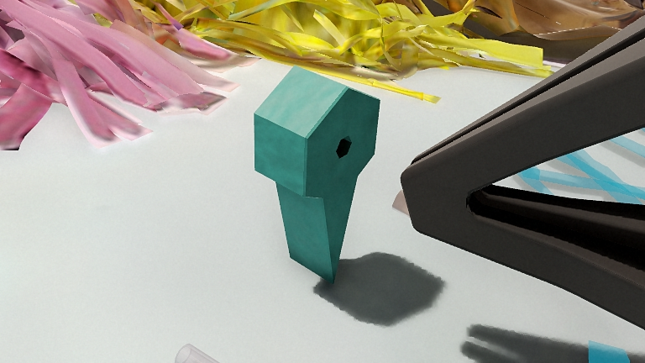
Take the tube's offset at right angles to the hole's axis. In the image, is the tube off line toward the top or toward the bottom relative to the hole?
Toward the bottom
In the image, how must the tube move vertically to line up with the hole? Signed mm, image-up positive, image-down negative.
+5.6 mm
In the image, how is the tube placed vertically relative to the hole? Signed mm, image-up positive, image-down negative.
-5.6 mm
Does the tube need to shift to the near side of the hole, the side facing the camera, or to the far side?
near
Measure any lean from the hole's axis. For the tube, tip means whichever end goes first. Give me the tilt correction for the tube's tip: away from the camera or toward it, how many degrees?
Away from the camera, 17°
